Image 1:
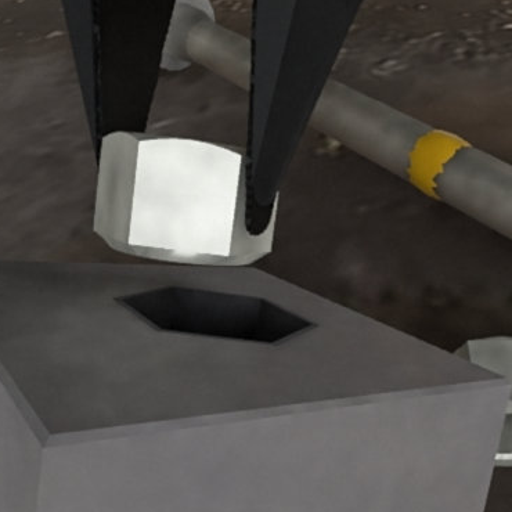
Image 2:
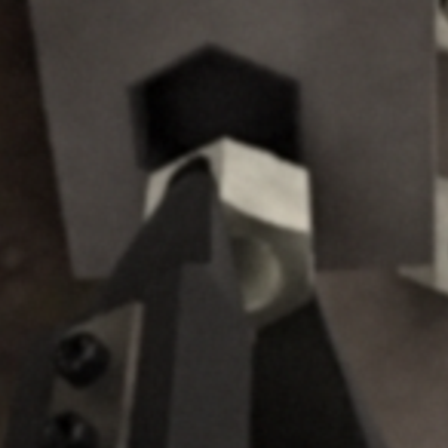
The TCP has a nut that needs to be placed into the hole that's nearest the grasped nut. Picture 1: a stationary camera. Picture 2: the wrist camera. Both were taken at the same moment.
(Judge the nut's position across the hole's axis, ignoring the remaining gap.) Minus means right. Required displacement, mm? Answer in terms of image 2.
2.6 mm
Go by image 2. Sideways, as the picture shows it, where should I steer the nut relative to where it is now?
Further left
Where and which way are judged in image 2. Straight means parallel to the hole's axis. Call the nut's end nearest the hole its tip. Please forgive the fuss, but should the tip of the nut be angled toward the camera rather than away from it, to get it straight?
No
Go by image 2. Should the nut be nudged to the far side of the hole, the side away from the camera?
No
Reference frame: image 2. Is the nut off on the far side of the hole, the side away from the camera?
Yes
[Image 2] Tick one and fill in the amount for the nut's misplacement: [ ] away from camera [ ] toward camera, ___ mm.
Away from camera, 8.0 mm
